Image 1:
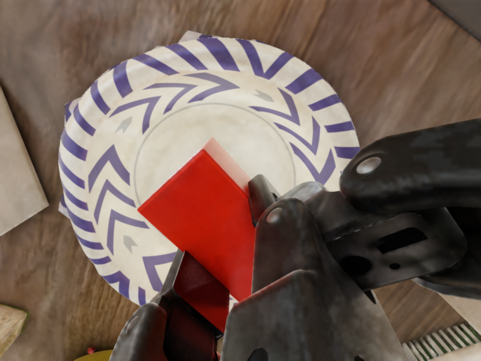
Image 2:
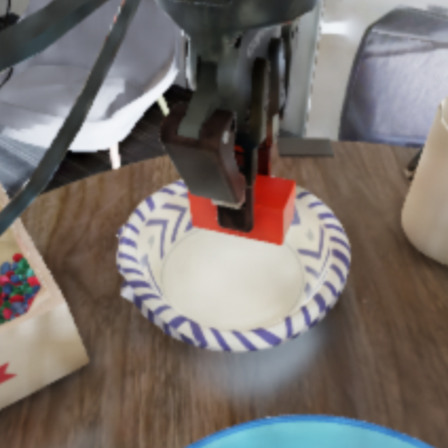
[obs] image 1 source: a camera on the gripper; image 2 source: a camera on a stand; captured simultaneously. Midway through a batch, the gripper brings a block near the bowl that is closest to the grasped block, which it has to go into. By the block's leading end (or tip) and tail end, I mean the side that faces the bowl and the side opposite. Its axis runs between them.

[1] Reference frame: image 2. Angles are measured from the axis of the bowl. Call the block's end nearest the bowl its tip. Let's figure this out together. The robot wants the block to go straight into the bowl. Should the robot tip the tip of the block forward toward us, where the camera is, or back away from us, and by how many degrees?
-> Back away from us, 2.3 degrees.
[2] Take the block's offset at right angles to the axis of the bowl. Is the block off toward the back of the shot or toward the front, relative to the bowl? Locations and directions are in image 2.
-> Toward the back
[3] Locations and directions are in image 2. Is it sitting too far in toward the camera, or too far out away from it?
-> Too far out away from it
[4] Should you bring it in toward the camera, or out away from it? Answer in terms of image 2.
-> In toward the camera
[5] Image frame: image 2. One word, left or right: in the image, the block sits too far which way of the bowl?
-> right
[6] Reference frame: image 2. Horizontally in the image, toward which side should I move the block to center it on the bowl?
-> The left.
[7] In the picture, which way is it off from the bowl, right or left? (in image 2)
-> right
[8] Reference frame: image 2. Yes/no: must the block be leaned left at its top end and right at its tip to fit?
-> no
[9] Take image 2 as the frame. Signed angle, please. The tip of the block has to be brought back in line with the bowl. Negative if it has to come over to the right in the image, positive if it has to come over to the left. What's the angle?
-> 2.9°
